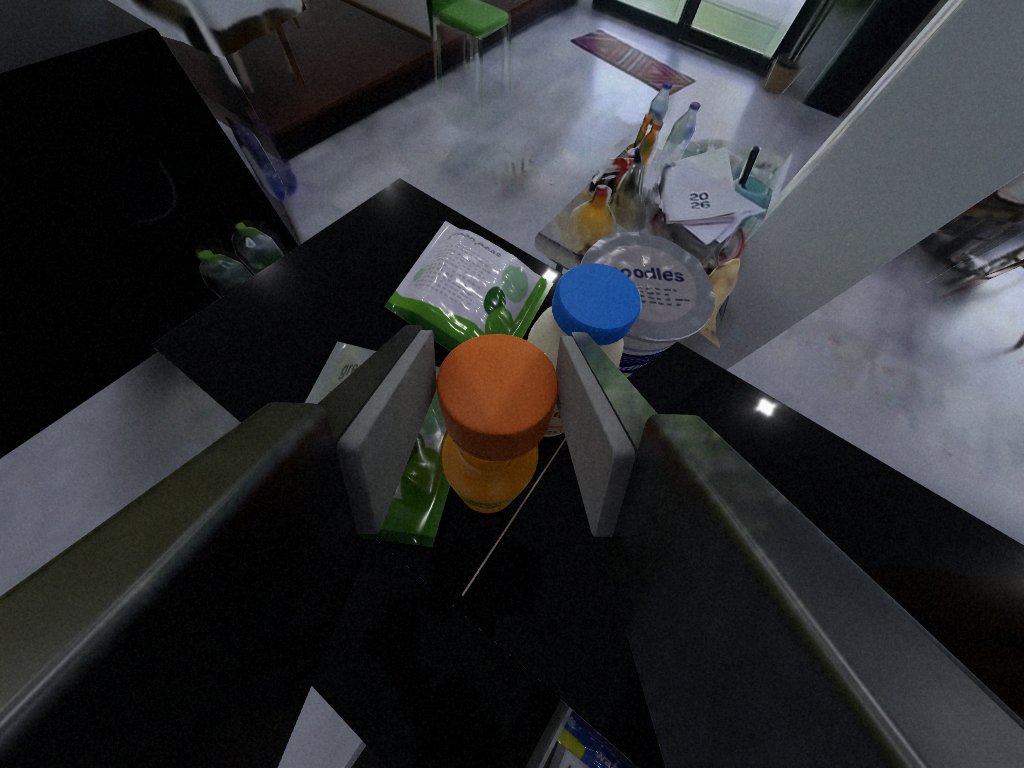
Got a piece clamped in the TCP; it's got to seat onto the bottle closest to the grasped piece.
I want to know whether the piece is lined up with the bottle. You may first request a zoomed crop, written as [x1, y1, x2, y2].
[380, 380, 560, 560]
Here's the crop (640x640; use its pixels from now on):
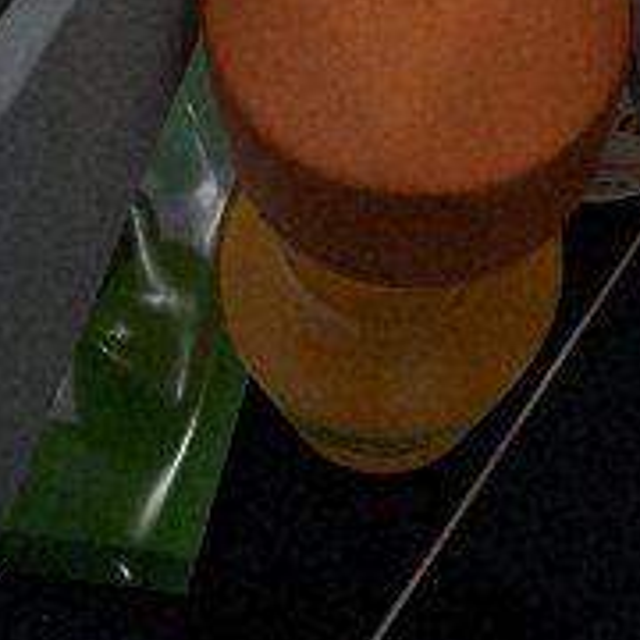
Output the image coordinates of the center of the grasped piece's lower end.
(416, 107)
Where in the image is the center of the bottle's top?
(394, 173)
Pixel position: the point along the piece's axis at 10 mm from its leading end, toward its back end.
(419, 47)
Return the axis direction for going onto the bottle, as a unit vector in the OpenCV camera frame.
[-0.07, 0.41, 0.91]
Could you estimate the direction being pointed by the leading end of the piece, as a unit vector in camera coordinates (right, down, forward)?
[-0.06, 0.53, 0.84]
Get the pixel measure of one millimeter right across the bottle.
9.3
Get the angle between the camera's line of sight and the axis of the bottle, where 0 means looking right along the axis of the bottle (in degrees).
16°
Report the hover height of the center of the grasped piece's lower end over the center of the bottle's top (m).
0.027 m
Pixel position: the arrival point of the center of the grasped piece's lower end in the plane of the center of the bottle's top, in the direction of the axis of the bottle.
(408, 191)
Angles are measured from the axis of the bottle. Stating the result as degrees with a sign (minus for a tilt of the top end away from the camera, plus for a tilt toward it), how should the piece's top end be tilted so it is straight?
+8°
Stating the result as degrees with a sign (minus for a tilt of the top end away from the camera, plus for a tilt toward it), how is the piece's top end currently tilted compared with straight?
-8°
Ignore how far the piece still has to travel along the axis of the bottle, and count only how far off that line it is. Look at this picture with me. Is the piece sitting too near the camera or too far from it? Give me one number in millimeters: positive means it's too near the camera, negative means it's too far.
+2 mm
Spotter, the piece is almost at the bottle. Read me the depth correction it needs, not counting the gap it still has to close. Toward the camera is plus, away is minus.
-2 mm
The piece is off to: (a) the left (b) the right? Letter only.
b
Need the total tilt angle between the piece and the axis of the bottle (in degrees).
8°
